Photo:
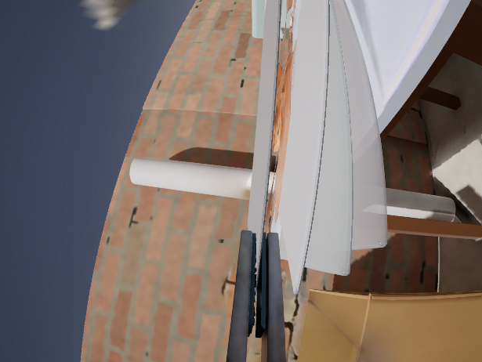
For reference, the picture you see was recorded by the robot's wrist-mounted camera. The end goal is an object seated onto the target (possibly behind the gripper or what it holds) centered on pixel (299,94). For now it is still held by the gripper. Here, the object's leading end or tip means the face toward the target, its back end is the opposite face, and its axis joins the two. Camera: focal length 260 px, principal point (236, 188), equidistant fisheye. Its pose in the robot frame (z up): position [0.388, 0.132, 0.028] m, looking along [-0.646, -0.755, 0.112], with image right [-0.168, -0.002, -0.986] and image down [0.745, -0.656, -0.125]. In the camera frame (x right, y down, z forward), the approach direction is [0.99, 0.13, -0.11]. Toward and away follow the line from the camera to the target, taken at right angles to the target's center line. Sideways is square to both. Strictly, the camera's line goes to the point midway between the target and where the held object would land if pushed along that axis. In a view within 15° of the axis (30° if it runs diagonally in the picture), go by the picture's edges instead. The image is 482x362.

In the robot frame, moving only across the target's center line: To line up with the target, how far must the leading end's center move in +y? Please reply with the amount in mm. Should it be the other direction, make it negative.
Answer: 2.3
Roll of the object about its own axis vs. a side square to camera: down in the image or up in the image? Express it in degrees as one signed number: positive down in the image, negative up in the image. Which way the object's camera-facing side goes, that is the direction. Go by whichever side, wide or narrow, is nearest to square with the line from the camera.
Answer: -14
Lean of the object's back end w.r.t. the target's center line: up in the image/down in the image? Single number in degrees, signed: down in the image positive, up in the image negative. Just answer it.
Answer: 0
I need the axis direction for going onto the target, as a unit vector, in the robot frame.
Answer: [0.00, 0.00, -1.00]
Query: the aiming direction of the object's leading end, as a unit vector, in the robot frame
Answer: [-0.09, -0.05, -0.99]
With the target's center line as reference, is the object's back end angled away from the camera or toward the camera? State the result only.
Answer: Toward
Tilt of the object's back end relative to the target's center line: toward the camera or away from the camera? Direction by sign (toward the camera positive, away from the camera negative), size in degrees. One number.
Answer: 6
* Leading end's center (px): (265, 94)
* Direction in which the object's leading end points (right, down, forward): [1.00, 0.09, -0.01]
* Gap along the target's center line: 26.1 mm
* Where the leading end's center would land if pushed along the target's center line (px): (299, 98)
